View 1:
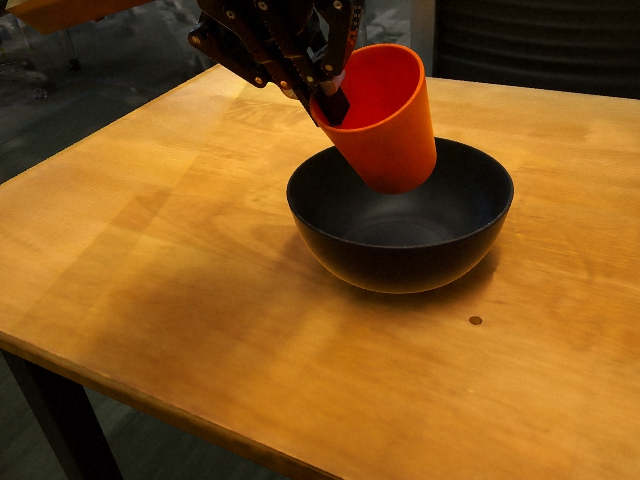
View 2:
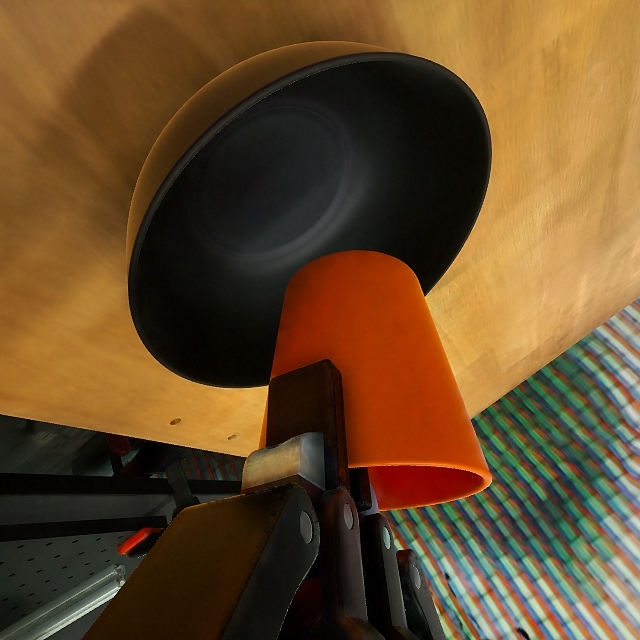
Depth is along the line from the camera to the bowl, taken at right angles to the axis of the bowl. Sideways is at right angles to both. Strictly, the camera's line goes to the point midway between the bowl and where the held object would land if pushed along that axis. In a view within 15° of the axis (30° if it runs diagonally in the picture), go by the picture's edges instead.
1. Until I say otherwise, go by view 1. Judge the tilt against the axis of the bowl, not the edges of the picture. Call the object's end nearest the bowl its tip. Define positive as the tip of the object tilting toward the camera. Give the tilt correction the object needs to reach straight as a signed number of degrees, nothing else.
21.5
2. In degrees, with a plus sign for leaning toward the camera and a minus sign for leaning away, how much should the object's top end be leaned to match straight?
-21.5°
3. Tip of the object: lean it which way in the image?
Left
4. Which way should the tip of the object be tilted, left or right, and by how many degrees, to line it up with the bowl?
Left, 16.1 degrees
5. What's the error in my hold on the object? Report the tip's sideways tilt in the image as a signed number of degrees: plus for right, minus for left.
16.1°
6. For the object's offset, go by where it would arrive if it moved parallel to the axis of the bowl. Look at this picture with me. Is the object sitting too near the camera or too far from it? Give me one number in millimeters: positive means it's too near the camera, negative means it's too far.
+1 mm
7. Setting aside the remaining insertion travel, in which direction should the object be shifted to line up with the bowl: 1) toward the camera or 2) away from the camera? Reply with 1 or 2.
2
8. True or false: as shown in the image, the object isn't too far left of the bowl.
True
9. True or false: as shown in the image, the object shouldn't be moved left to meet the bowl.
False
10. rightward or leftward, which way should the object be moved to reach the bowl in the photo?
leftward
